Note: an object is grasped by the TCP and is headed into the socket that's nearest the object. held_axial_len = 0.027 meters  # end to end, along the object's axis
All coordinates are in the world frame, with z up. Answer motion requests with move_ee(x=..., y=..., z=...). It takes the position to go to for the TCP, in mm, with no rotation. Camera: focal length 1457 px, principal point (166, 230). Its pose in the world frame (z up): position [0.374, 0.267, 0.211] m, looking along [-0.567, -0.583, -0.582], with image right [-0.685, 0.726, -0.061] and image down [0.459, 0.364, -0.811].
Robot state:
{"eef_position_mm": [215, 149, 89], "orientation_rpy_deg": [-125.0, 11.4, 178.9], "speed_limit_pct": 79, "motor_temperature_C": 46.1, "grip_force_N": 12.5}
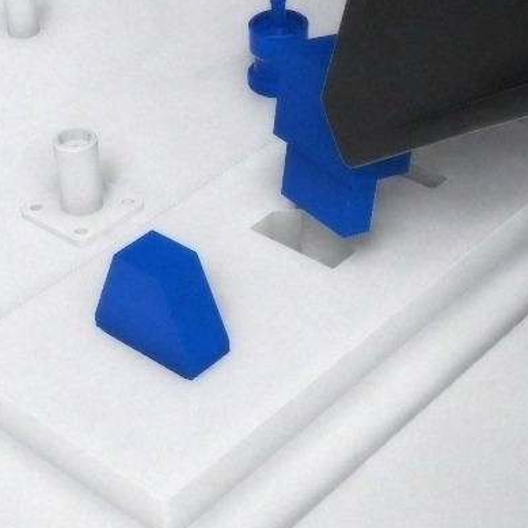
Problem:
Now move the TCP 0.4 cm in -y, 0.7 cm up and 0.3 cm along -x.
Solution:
move_ee(x=212, y=145, z=96)
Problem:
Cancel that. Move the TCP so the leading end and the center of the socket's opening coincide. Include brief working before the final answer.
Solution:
Now at [215, 149, 89]
Move by [-2, -7, -9]
x: 215 - 2 = 213
y: 149 - 7 = 142
z: 89 - 9 = 80
So: move_ee(x=213, y=142, z=80)
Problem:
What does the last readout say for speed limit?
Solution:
79%
